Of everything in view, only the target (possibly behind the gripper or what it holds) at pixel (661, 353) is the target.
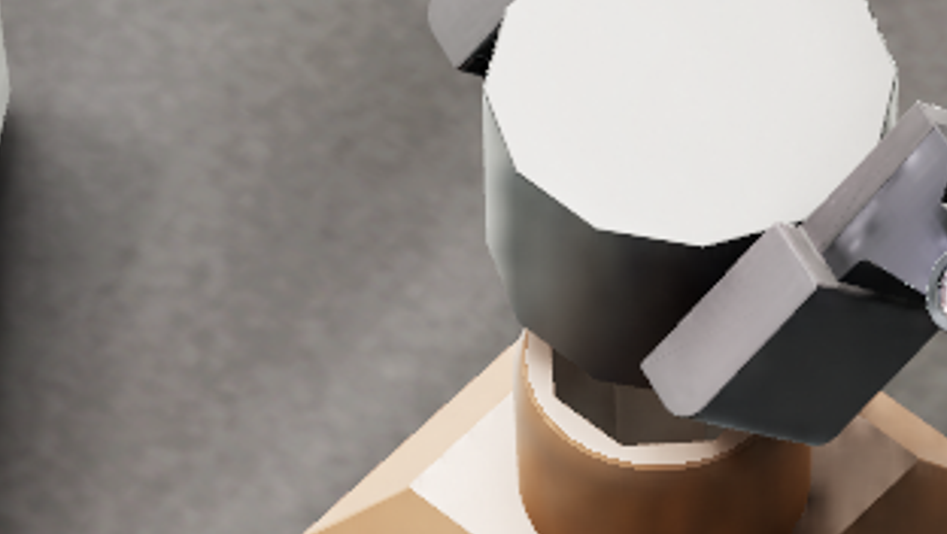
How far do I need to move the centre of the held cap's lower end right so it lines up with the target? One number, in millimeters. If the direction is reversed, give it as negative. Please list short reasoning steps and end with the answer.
Lower end at [689, 235], target at [661, 353]
Gap along the axis ≈ 3.9 mm
Pushed straight on, it lands at [689, 261]
Its miss has a component of 30.6 px right
Scale that way ≈ 11.52 px/mm
Offset = 30.6 / 11.52 = 2.7 mm
Answer: -2.7
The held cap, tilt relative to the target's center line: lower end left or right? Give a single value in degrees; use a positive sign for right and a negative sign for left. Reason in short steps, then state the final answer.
Lower end at [689, 235]
20 mm back along its center line: [690, 94]
If it were straight, that would be at [686, 94]
The difference has a component of 4.5 px right
At about 11.81 px/mm, that's 4.5 / 11.81 = 0.4 mm
Its back end leans asin(0.4 / 20) = 1° that way, so its lower end points left
Answer: -1
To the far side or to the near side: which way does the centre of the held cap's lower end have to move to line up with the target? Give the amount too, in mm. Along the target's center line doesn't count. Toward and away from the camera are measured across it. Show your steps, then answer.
Lower end at [689, 235], target at [661, 353]
Gap along the axis ≈ 3.9 mm
Pushed straight on, it lands at [689, 261]
Its miss has a component of 91.2 px to the far side
Scale that way ≈ 9.33 px/mm
Offset = 91.2 / 9.33 = 9.8 mm
Answer: 9.8 mm to the near side
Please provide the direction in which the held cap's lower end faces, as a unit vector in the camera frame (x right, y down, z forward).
[-0.02, 0.60, 0.80]
